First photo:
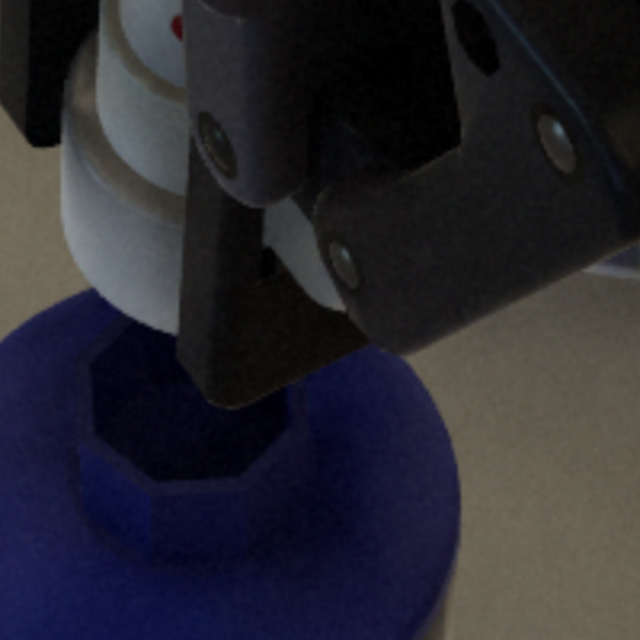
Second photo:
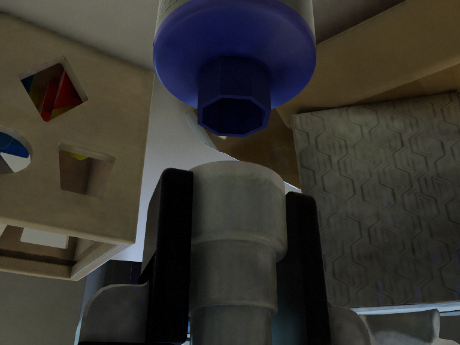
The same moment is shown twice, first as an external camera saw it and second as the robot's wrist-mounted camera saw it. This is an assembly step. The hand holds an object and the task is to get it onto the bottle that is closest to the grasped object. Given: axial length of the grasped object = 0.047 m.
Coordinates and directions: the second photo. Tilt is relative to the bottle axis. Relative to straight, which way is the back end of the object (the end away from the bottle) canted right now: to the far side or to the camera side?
Camera side
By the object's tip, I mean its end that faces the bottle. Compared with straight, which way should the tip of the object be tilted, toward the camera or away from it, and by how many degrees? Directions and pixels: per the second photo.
Toward the camera, 3°
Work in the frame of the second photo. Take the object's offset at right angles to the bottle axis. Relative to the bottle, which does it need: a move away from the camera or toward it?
away
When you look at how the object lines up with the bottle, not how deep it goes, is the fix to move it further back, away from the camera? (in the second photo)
Yes
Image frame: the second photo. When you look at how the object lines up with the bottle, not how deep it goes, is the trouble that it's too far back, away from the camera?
No
